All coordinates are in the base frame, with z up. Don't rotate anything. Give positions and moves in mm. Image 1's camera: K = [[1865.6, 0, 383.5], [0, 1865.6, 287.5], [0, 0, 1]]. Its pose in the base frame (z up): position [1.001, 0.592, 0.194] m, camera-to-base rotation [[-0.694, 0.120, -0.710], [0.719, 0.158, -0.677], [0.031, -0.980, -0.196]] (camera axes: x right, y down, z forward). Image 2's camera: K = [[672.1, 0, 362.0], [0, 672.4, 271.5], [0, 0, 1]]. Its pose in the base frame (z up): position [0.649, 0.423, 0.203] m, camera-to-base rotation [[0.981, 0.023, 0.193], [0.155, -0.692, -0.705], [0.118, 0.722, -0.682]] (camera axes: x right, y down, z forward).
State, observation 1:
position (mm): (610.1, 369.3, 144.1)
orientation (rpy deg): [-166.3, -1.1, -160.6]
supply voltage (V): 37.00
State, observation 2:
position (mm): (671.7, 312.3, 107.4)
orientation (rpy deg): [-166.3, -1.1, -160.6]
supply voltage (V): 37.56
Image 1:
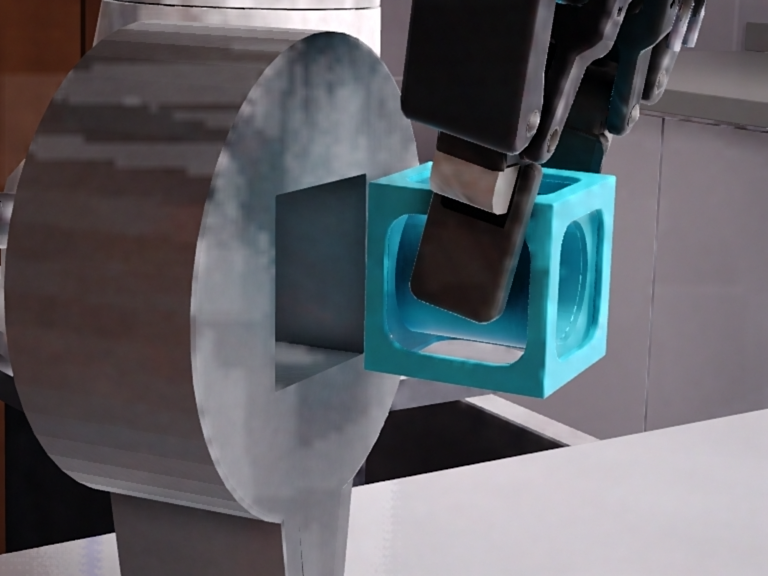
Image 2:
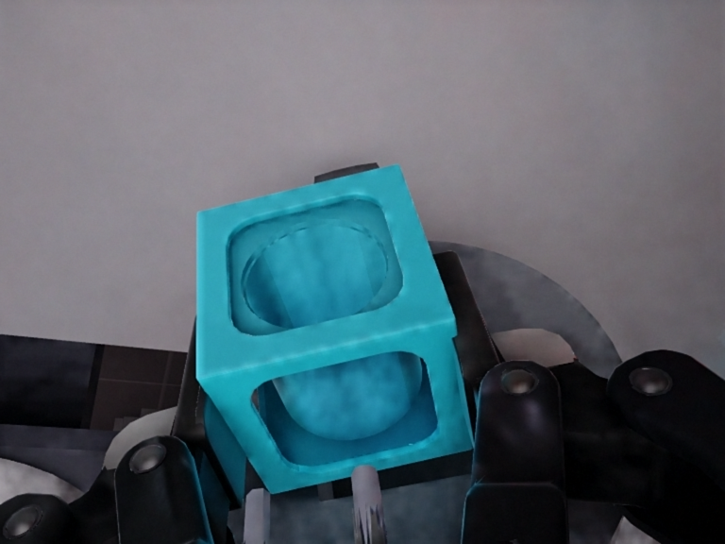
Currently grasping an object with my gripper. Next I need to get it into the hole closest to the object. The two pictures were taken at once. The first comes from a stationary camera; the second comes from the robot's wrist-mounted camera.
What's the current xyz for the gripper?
(671.7, 312.3, 107.4)
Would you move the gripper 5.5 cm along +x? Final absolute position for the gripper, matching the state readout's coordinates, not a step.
(726.7, 312.3, 107.4)
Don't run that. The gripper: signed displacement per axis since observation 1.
(61.6, -57.0, -36.7)
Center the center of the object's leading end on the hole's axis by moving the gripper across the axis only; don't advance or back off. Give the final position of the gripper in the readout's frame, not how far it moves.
(680.1, 315.0, 102.3)
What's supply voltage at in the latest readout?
37.56 V
